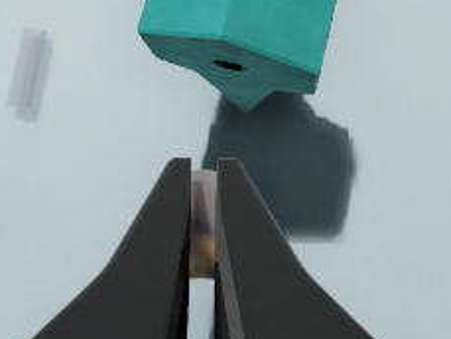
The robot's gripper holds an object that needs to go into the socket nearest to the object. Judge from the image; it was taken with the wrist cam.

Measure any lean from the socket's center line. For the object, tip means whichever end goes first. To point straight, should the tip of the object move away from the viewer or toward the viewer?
toward

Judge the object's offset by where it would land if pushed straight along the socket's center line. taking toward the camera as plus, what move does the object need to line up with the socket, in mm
+6.8 mm

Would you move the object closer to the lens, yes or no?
Yes

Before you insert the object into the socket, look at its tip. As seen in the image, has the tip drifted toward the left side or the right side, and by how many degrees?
The left side, 14 degrees

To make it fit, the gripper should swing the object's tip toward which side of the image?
Right

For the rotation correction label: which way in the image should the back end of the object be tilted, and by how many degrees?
Left, 14°
